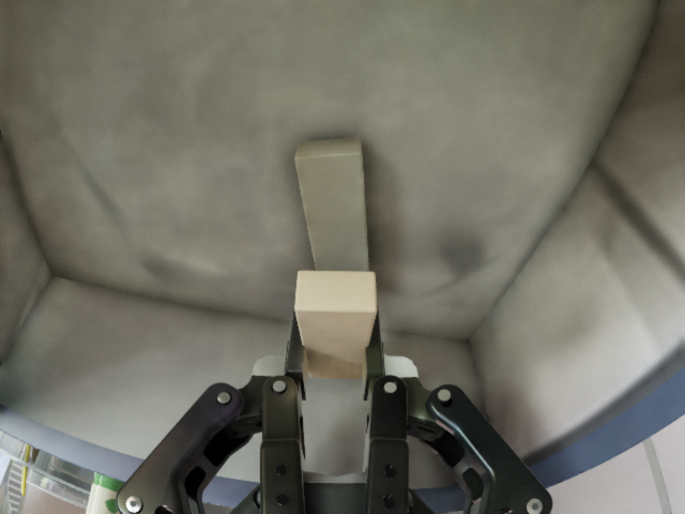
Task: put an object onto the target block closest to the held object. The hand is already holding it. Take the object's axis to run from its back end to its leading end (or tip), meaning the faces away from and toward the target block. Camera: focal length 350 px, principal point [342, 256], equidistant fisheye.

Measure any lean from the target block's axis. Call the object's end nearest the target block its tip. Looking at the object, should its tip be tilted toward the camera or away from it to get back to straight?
away
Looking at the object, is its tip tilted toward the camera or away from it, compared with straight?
toward
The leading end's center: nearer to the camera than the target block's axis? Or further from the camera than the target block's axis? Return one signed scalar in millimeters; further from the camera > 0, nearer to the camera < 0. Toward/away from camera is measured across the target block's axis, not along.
22.1
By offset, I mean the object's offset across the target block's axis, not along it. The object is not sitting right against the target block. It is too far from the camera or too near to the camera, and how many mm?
Too far from the camera, by 22.1 mm.
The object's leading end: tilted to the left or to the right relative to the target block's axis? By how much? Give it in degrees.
0°
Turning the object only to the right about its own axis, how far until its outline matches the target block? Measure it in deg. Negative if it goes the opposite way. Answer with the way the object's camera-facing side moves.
-6
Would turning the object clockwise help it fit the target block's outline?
No.
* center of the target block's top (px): [337, 234]
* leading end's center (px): [336, 320]
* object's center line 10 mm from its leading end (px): [335, 343]
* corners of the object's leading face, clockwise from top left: [297, 269], [375, 270], [360, 351], [311, 351]
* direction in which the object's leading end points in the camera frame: [0.01, -0.81, 0.58]
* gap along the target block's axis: 28.2 mm
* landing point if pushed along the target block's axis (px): [336, 271]
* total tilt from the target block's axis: 12°
